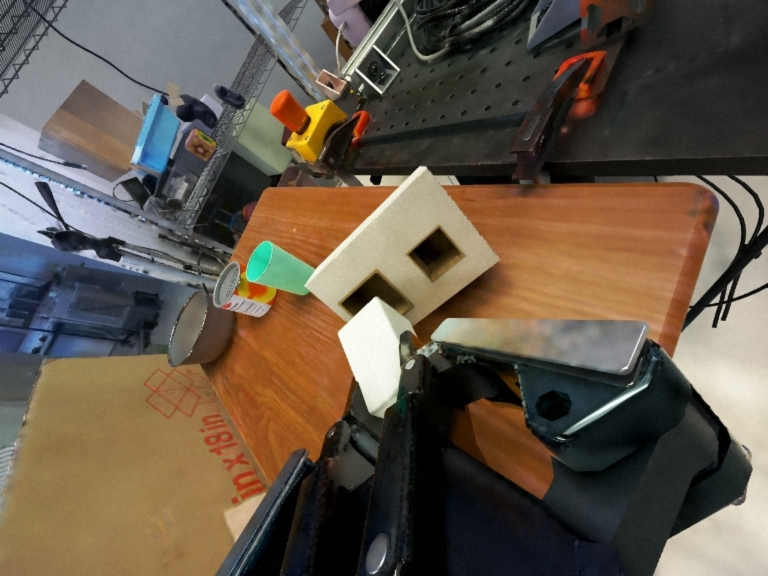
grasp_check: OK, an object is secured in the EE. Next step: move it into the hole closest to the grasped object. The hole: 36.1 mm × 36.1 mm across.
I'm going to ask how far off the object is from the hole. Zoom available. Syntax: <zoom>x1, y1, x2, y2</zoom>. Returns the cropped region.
<zoom>320, 230, 500, 410</zoom>
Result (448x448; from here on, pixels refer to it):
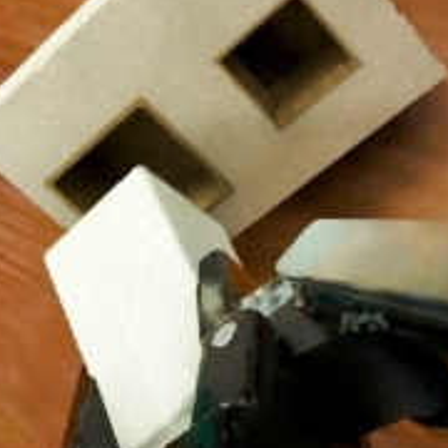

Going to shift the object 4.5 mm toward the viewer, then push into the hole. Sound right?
Not yet. Swing the object's back end 20 degrees to the left and 8 degrees toward the viewer, pivoting on its leading end. Then make that move, and guide it straight in.

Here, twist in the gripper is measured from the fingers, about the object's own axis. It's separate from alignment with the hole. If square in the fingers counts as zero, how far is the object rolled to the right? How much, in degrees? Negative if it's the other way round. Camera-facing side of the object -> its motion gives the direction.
-1

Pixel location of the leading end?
(135, 238)

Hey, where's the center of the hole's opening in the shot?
(139, 186)

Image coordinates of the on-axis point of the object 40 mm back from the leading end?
(189, 360)

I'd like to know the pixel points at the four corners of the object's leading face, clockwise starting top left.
(40, 255), (139, 160), (221, 222), (131, 304)

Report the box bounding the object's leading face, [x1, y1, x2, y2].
[40, 160, 221, 304]

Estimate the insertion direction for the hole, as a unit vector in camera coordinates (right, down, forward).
[0.01, -0.42, 0.91]

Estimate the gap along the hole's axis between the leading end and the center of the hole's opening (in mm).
19.8 mm

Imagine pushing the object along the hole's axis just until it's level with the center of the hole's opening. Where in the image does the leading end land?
(138, 200)

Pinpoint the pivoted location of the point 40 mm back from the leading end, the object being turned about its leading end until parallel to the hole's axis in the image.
(125, 345)
